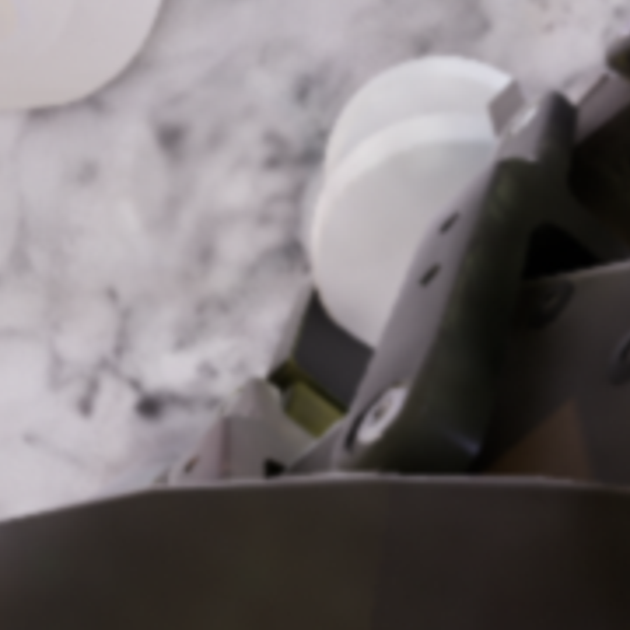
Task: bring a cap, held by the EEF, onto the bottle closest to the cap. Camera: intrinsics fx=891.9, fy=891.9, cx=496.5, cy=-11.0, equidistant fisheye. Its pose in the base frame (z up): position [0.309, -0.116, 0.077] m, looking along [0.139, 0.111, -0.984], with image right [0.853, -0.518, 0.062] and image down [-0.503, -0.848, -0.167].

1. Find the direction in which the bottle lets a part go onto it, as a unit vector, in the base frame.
[0.00, 0.00, -1.00]
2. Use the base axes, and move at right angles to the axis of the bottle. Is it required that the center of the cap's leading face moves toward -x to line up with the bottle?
No
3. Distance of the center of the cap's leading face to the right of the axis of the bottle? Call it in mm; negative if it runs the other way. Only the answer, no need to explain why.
0.0
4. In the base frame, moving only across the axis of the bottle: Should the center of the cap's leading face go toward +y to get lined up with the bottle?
Yes
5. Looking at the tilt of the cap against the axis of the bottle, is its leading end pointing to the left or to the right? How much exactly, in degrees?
Unclear from this view: somewhere between 56.0° left and 14.0° right. I'd look again from closer, or from another side.
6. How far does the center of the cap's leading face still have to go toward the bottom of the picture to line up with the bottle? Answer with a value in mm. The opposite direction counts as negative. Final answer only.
-8.7
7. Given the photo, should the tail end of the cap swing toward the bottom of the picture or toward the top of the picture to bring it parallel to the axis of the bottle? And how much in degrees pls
Hard to tell from this view: somewhere between 47.0° up and 23.0° down. A closer look or another angle would help.
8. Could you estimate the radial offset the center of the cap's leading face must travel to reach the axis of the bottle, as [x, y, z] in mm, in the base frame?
[4.6, 7.5, 0.0]
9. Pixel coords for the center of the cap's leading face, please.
[444, 233]
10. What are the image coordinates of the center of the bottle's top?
[444, 181]
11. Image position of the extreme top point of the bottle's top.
[445, 74]
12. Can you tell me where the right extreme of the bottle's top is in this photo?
[552, 181]
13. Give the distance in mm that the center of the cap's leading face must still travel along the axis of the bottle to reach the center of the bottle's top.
Can't tell exactly from nearly end-on: probably 0 to 16 mm. A side view would help.
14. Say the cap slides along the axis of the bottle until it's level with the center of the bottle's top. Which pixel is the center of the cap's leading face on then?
[444, 227]
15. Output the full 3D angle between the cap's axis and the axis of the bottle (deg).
24.7°
